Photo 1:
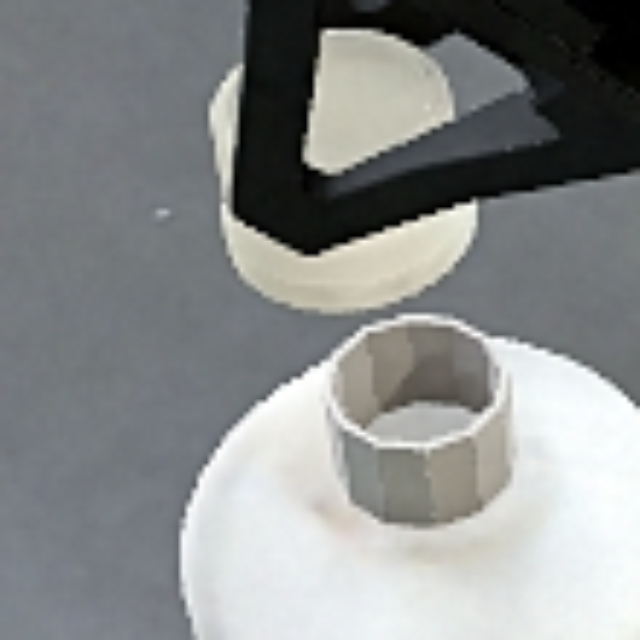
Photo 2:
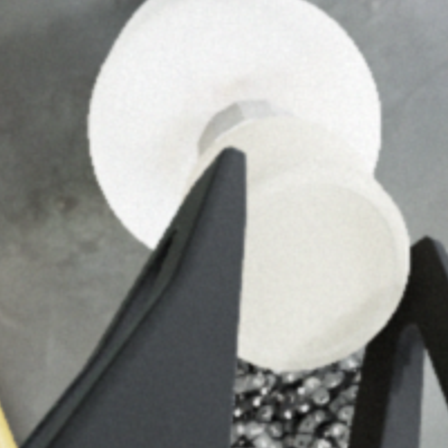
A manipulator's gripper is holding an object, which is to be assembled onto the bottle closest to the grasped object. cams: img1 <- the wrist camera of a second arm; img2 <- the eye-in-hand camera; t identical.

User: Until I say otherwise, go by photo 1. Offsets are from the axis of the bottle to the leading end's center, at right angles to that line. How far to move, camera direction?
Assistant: 3.7 mm away from the camera.
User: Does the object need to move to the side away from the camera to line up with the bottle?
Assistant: Yes
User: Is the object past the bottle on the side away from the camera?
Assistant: No
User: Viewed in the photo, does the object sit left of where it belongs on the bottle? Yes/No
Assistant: Yes
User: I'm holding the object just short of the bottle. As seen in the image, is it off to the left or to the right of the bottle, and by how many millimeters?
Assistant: To the left, 6.8 mm
